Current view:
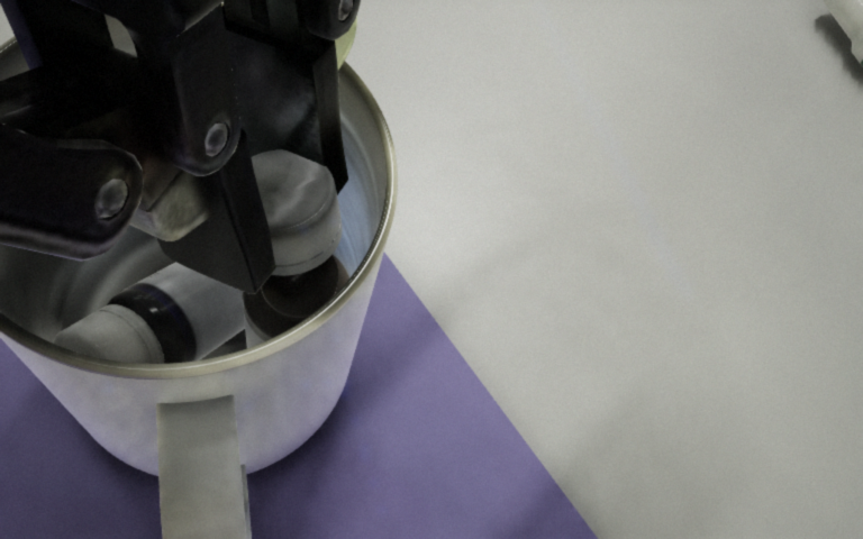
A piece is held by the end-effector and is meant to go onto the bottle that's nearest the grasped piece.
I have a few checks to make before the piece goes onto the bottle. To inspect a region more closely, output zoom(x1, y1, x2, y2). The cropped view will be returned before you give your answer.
zoom(160, 110, 390, 340)
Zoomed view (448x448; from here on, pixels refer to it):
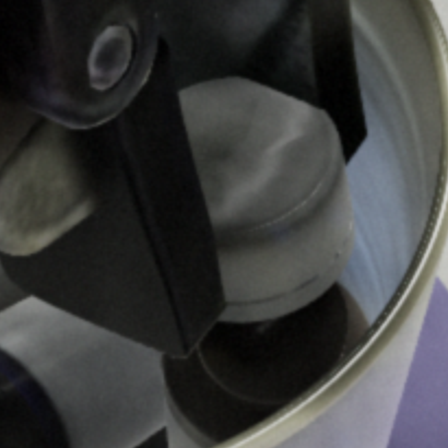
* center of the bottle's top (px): [272, 318]
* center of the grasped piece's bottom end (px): [251, 238]
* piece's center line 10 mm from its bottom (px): [236, 176]
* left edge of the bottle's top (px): [195, 314]
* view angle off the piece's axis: 38 deg
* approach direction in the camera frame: [-0.19, 0.43, 0.88]
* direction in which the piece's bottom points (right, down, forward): [-0.01, 0.57, 0.82]
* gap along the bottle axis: 8 mm
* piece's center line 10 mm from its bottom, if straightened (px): [253, 189]
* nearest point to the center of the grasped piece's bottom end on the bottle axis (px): [275, 283]
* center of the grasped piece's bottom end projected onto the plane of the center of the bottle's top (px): [250, 274]

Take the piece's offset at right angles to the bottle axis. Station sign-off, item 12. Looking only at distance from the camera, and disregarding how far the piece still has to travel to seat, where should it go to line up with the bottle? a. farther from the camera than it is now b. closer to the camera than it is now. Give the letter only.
b

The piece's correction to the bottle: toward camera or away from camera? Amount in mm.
Toward camera, 5 mm.

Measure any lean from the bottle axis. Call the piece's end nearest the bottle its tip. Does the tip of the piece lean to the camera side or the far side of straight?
It leans to the camera side, by 9°.

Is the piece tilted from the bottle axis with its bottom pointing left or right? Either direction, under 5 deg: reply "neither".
right

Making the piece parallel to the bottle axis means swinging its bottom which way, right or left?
left
